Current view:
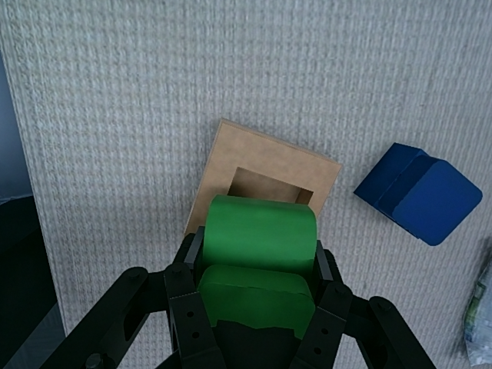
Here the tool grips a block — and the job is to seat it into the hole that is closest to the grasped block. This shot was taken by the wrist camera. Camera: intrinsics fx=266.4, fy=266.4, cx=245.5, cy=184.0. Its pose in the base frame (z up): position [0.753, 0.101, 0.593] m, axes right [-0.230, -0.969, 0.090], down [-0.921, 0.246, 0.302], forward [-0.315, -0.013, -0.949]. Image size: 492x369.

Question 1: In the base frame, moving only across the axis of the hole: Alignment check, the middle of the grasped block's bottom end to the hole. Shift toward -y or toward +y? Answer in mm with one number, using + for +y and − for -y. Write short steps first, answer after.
Move to the right ≈ 9.7 mm, along [0.05, -1.00, 0.00]
Move further from the camera ≈ -1.5 mm, along [-1.00, -0.05, 0.00]
y: 9.7 × -1.0 + -1.5 × -0.05 = -9.6 mm
Answer: -9.6
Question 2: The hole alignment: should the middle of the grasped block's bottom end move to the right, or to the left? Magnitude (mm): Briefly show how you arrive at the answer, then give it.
Leading end at [256, 243], hole at [261, 215]
Gap along the axis ≈ 36.0 mm
Pushed straight in, it lands at [251, 220]
Its miss has a component of 11.7 px to the left
Scale that way ≈ 1.21 px/mm
Offset = 11.7 / 1.21 = 9.7 mm
Answer: right, 9.7 mm
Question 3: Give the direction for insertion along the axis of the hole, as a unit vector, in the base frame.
[0.00, 0.00, -1.00]
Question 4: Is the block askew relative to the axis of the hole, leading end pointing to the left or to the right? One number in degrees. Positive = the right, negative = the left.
4
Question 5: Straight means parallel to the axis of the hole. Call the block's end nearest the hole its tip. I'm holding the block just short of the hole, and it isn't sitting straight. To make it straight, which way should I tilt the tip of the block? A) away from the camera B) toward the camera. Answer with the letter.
B
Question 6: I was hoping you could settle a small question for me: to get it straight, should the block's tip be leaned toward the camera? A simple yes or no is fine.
Yes
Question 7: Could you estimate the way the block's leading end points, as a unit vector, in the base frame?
[-0.19, -0.08, -0.98]
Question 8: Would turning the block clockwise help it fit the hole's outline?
Yes.
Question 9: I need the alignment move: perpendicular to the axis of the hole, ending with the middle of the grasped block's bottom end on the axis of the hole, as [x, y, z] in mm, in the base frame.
[2.0, -9.6, 0.0]
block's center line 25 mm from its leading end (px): [256, 257]
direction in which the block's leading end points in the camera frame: [0.04, -0.14, 0.99]
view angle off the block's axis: 20°
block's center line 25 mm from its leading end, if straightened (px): [261, 264]
